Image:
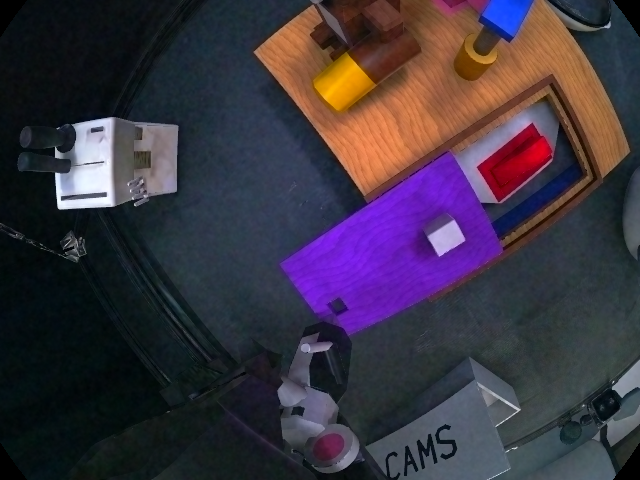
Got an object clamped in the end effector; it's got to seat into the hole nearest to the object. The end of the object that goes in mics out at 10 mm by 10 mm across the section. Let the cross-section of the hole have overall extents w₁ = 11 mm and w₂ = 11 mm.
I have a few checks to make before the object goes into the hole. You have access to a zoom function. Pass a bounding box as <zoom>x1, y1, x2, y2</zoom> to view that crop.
<zoom>300, 270, 400, 370</zoom>
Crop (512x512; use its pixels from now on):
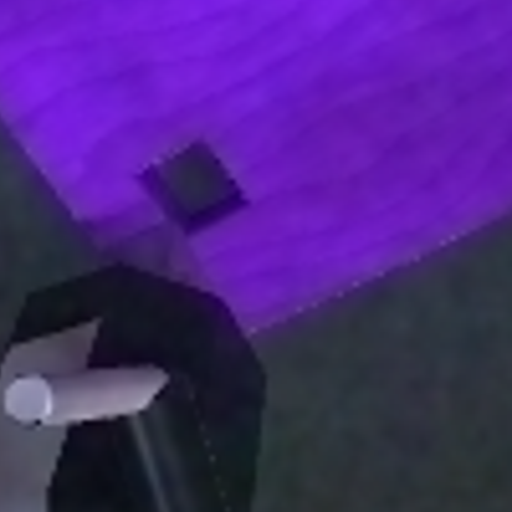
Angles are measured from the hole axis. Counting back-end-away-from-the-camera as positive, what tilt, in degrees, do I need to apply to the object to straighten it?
2 degrees
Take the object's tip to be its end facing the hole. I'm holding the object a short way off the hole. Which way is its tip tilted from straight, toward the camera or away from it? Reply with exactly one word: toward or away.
away
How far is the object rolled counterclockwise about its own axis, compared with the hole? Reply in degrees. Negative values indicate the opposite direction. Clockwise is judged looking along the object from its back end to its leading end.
-8
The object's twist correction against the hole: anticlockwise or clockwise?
The twist correction is anticlockwise.
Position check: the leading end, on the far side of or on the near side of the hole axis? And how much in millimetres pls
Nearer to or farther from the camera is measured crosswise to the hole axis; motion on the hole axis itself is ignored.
Near side, 6.6 mm
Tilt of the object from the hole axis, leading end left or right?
Left
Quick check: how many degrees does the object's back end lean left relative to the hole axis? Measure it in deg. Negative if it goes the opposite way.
-6
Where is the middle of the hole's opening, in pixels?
[191, 189]
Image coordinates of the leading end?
[162, 250]
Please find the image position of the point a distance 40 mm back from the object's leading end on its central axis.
[106, 471]
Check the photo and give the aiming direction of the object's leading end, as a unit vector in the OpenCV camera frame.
[0.17, -0.26, 0.95]
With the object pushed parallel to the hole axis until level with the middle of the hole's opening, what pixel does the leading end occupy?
[206, 151]
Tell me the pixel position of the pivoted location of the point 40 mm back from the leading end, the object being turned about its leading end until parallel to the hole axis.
[62, 465]
